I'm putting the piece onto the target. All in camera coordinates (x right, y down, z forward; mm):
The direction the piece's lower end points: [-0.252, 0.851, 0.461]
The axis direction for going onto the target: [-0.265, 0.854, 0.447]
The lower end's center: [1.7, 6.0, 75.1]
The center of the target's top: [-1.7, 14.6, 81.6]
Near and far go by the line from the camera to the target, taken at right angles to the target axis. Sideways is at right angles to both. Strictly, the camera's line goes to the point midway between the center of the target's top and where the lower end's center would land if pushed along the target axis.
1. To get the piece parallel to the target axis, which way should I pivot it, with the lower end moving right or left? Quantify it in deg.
left, 1°

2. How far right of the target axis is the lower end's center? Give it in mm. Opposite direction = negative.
0.8

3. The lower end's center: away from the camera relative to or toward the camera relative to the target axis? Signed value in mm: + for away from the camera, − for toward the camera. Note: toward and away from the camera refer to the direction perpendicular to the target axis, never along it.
-1.6

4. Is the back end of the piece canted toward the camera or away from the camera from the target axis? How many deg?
toward, 1°
